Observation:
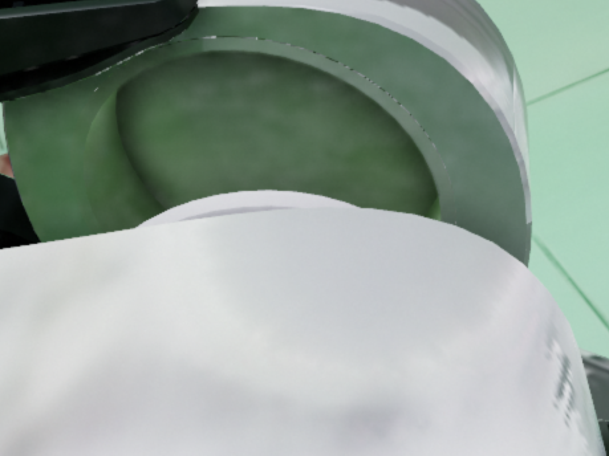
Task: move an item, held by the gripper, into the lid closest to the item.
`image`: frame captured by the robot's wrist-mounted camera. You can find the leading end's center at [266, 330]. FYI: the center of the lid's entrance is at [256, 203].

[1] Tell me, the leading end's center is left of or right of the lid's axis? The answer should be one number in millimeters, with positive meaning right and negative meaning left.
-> 4.5

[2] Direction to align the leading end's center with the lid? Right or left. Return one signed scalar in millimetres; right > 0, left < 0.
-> -4.5

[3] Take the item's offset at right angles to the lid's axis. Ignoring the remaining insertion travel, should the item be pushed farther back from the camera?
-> No.

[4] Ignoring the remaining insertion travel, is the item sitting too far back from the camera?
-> Yes.

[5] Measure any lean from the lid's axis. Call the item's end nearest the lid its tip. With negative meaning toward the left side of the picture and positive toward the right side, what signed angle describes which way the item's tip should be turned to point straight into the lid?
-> +12°

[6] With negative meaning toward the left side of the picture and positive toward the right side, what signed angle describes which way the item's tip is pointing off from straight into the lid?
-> -12°

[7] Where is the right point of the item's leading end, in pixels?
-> [445, 357]

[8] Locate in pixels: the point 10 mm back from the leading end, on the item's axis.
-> [266, 421]

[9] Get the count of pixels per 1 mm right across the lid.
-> 9.6

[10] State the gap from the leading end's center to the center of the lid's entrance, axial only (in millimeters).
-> 12.6

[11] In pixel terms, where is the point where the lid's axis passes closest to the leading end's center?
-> [227, 293]

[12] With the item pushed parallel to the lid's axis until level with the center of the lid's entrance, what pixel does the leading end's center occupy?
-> [291, 238]

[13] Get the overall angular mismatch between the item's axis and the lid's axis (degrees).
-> 12
